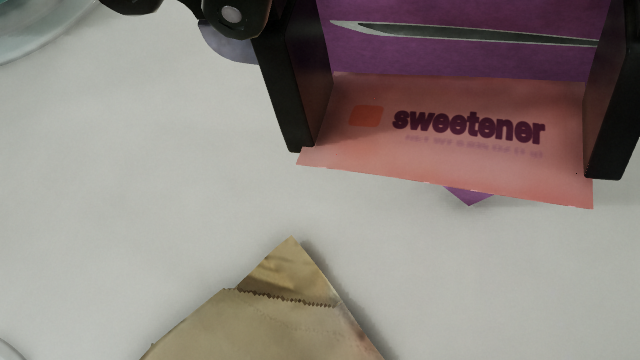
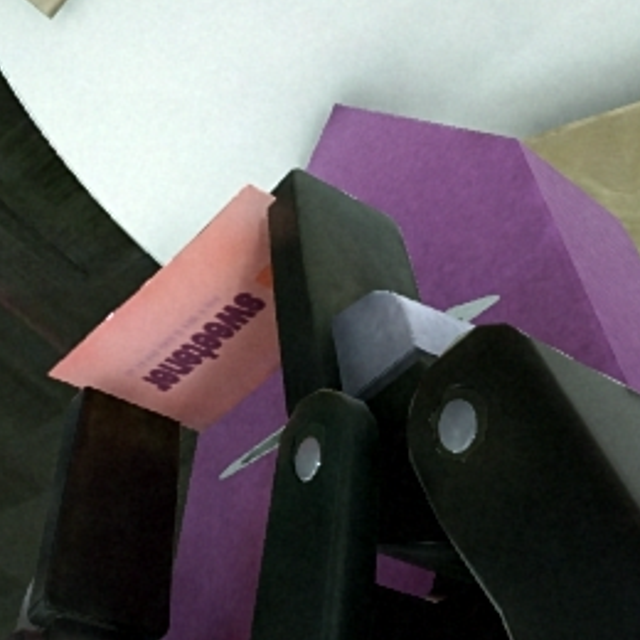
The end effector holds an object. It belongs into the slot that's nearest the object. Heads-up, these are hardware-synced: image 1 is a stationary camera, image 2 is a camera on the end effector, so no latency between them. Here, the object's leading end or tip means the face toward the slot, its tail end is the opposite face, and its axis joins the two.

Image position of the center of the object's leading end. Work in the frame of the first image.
x=453, y=74

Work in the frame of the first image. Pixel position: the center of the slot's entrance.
x=477, y=33

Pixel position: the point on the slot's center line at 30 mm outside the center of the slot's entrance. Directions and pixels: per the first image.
x=460, y=133

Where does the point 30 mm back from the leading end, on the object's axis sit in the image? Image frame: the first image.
x=437, y=172

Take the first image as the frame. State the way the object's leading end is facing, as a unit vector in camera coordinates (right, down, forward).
[0.24, -0.82, 0.53]

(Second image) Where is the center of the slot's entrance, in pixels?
x=339, y=398

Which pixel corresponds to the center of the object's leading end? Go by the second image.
x=292, y=359

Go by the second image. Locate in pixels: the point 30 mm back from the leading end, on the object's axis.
x=152, y=298

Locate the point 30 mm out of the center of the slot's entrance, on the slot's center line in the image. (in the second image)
x=216, y=319

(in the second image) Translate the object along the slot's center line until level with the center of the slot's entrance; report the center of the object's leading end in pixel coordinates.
x=354, y=399

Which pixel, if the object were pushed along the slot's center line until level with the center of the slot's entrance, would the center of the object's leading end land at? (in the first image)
x=461, y=27

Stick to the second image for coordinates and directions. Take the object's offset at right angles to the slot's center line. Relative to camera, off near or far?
Near

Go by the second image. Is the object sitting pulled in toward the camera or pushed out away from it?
Pulled in toward the camera, 4.5 mm.

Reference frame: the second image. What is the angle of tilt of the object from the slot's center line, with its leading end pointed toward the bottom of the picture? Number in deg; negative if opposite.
-7.8

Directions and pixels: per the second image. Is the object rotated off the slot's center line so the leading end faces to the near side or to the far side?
far side

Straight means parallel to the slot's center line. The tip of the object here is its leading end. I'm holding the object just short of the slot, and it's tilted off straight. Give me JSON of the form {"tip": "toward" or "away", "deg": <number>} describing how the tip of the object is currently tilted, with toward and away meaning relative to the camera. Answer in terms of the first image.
{"tip": "away", "deg": 9.1}

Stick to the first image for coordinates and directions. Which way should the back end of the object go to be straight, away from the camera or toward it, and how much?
Away from the camera, 9.1 degrees.
